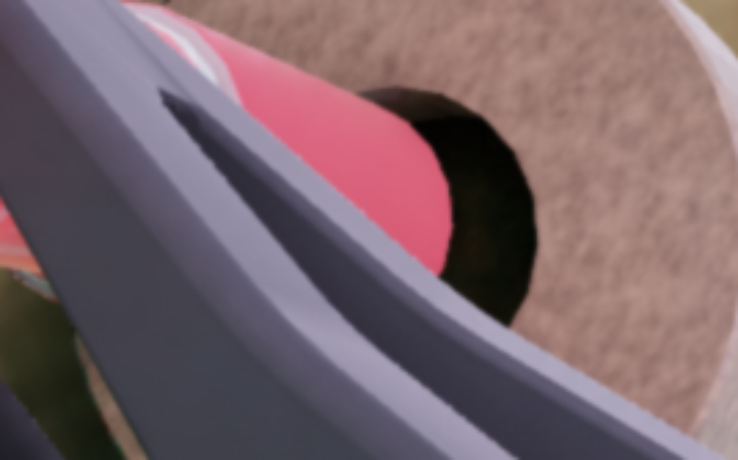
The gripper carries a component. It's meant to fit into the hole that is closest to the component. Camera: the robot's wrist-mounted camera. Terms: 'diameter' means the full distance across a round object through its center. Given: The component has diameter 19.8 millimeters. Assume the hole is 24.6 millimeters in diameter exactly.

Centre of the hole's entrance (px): [387, 240]
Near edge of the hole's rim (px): [531, 284]
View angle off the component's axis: 21°
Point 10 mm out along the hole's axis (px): [343, 226]
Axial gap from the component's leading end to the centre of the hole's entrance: 2.3 mm
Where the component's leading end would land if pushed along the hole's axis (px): [345, 227]
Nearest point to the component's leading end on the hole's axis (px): [377, 237]
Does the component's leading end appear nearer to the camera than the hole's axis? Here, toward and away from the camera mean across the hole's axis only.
No
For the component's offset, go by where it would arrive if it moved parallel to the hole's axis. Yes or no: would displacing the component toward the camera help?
Yes
